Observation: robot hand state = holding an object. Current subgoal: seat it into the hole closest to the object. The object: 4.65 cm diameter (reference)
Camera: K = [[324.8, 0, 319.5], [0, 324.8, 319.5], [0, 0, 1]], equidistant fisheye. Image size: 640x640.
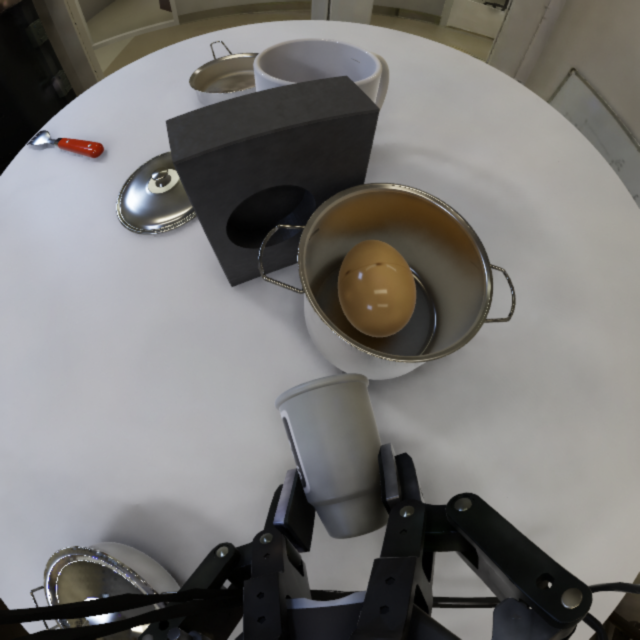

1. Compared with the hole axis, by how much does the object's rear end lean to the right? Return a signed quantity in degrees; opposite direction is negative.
-7

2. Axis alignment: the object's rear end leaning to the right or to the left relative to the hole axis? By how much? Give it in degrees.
7° left

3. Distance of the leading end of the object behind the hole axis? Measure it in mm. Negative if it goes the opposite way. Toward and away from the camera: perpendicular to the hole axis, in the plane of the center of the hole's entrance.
+19.2

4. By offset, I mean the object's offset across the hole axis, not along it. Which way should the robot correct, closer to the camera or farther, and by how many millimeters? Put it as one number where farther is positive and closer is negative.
-19.2 mm

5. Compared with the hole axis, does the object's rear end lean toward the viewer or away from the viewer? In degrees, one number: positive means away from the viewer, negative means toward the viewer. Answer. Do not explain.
-10

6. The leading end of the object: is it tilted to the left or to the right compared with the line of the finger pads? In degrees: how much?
1° left

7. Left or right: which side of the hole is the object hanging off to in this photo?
left

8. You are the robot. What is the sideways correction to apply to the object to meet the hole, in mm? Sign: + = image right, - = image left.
+10.6 mm

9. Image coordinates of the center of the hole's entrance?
(272, 219)

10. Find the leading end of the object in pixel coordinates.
(320, 389)

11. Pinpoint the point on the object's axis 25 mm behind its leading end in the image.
(334, 439)

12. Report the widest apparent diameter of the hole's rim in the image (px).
95

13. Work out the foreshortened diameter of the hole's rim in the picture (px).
55

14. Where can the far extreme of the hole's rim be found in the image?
(280, 242)

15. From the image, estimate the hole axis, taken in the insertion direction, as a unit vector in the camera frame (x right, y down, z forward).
[-0.39, -0.88, 0.29]

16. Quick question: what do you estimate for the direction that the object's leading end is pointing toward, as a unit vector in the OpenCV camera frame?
[-0.26, -0.86, 0.45]

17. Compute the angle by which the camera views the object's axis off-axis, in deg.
75

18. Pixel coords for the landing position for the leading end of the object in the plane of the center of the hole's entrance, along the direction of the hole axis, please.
(261, 245)

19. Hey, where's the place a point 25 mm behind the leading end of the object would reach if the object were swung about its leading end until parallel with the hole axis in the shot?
(341, 437)
